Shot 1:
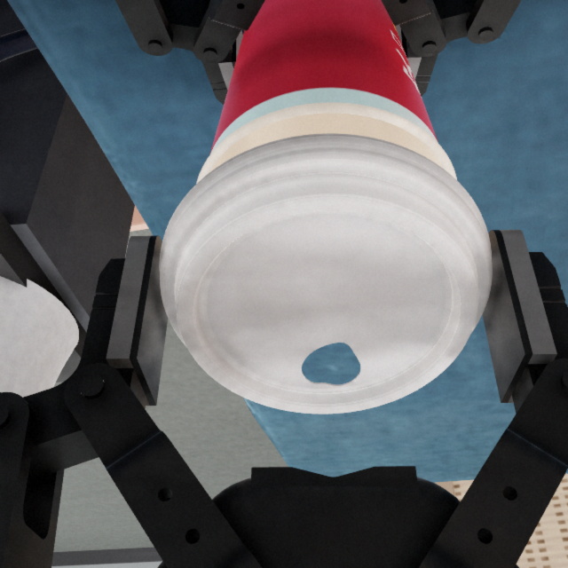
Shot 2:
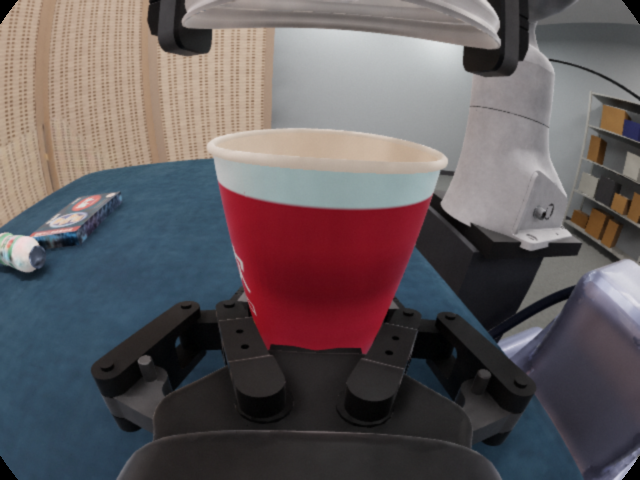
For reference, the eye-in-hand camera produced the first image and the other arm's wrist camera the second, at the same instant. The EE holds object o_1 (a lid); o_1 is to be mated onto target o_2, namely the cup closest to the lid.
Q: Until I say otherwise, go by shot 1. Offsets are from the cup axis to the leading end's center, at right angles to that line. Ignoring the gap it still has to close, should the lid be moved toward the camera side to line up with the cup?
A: No
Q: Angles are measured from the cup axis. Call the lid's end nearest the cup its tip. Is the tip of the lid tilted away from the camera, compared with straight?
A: Yes
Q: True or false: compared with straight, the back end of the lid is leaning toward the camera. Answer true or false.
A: true
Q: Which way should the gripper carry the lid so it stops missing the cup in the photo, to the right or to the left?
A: It should carry it to the right.
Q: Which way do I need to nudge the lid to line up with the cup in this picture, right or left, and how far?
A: Right, 1.2 mm
